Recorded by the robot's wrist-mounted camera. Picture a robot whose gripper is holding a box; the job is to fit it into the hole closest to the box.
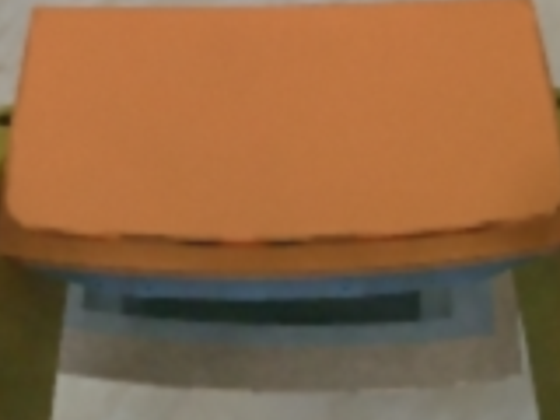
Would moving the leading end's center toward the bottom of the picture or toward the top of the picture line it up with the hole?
Down
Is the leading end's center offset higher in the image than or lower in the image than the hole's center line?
Higher
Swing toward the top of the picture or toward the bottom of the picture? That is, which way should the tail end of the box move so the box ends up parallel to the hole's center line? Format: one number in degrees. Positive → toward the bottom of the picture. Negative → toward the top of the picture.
1
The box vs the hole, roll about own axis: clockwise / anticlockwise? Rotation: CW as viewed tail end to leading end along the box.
Anticlockwise
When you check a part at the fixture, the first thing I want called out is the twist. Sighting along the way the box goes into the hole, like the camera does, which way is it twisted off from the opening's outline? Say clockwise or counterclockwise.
counterclockwise
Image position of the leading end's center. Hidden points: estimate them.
(285, 212)
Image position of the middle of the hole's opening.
(268, 231)
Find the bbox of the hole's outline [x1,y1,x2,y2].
[81, 134, 453, 318]
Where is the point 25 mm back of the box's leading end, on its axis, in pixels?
(285, 178)
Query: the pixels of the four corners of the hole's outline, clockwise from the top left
(102, 134), (442, 139), (453, 318), (81, 309)
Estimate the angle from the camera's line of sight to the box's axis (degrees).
11
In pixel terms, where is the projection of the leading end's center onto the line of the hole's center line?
(267, 224)
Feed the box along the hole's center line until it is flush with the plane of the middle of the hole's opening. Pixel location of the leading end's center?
(285, 219)
